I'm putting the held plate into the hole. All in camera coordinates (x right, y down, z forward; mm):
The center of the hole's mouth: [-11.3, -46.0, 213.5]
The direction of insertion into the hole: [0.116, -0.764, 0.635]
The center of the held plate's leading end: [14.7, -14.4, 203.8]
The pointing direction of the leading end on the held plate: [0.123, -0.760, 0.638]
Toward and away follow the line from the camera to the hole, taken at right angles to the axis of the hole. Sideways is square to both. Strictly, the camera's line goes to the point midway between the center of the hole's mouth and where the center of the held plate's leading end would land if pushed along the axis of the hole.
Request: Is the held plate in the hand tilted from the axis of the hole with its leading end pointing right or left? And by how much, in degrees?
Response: 0 deg
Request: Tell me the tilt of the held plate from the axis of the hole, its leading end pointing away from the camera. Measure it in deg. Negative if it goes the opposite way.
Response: 0
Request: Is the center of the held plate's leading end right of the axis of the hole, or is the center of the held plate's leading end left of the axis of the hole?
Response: right
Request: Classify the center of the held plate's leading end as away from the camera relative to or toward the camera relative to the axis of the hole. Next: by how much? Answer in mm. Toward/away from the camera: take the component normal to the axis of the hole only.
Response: away, 9.2 mm
